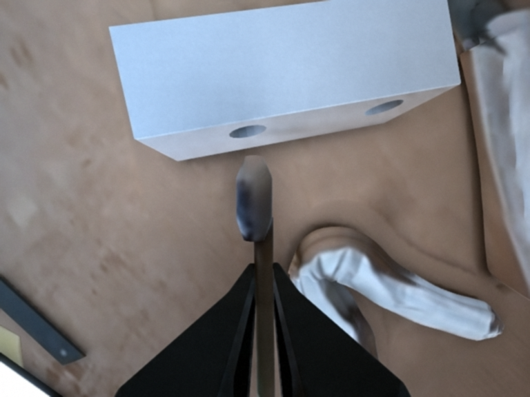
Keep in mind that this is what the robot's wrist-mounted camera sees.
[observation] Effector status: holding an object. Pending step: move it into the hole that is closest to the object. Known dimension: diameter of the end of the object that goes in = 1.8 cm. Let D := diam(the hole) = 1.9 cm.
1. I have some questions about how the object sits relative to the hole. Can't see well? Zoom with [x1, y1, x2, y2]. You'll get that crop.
[160, 110, 350, 300]
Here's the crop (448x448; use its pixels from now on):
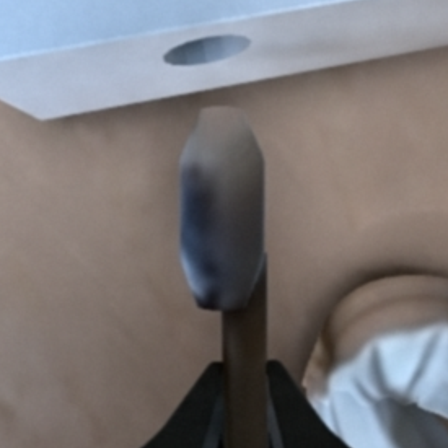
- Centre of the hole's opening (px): [207, 51]
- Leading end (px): [222, 110]
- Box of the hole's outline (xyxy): [163, 34, 250, 65]
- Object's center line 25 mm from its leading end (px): [223, 228]
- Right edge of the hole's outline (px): [251, 42]
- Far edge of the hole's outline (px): [209, 62]
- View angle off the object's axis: 80 deg
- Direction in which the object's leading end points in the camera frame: [-0.01, -1.00, -0.02]
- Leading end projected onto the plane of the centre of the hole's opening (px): [209, 48]
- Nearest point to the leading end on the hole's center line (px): [219, 111]
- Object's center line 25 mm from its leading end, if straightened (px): [246, 226]
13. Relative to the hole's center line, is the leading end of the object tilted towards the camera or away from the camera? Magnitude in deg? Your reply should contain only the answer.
1 deg away
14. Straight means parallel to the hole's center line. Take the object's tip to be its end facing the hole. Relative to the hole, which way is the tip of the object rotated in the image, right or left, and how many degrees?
Right, 11 degrees
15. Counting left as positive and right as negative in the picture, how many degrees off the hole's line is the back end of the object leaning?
11°
